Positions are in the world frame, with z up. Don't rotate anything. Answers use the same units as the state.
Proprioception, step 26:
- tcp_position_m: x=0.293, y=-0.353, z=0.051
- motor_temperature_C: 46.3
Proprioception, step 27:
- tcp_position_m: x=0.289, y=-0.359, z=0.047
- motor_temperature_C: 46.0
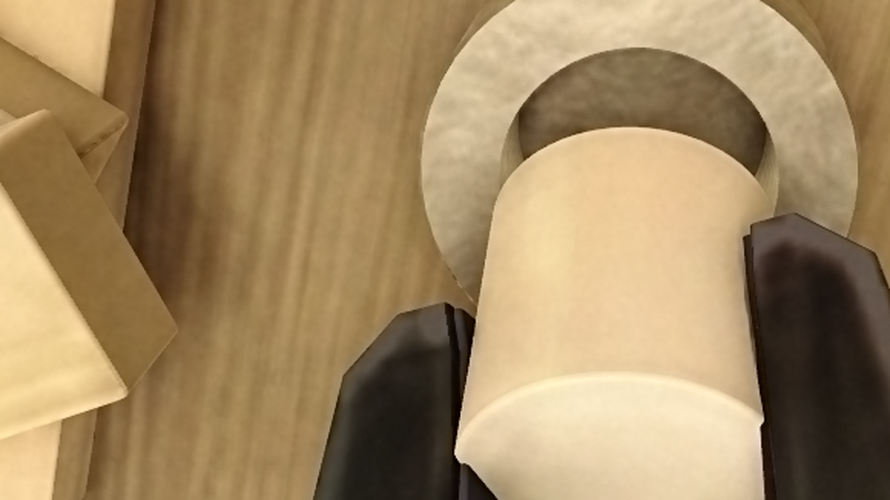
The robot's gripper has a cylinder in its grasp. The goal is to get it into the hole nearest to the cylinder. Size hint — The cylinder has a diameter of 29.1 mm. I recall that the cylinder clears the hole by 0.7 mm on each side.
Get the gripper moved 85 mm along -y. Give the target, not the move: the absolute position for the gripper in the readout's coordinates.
x=0.289, y=-0.444, z=0.047
